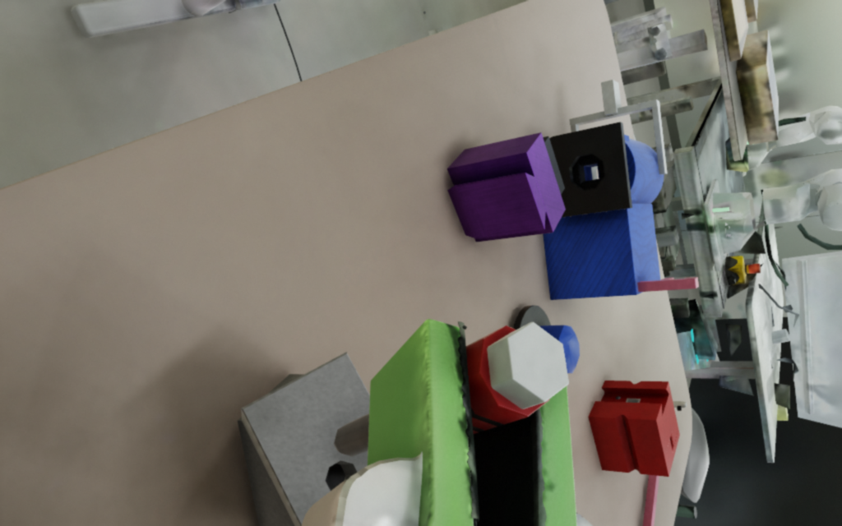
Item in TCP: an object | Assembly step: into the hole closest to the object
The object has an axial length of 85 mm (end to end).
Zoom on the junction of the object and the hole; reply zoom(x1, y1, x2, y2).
zoom(230, 366, 390, 526)
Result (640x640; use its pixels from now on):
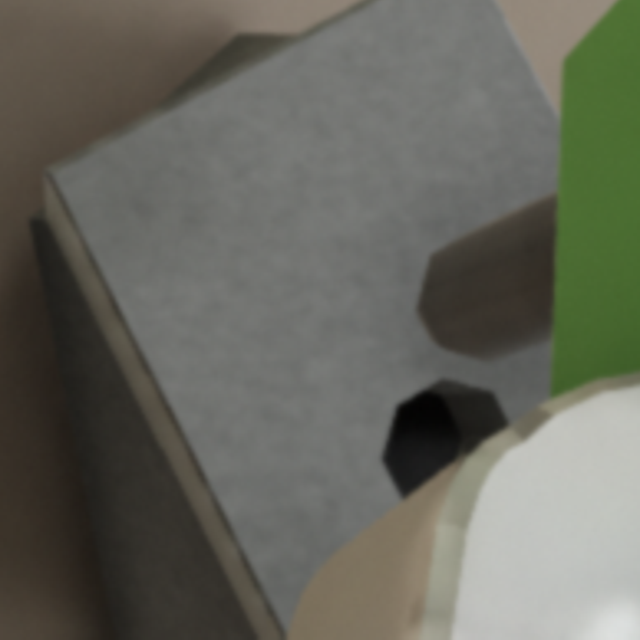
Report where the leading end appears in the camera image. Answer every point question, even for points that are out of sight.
(450, 307)
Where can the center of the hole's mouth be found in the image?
(450, 448)
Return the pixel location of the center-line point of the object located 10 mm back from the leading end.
(510, 283)
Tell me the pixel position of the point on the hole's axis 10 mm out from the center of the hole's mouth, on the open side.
(470, 450)
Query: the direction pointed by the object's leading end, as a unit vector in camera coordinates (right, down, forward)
[-0.48, 0.39, 0.79]
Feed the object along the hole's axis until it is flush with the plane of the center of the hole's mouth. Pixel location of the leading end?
(415, 317)
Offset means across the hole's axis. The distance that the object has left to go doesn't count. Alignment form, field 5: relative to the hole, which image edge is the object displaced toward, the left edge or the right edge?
Left edge
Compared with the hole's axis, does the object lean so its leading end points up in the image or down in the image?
down
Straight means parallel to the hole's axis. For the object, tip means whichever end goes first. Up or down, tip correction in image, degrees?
Up 7°
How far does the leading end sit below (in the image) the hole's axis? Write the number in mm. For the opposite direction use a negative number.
-9
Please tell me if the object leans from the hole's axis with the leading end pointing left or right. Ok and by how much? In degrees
left, 14°
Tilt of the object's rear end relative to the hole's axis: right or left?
right
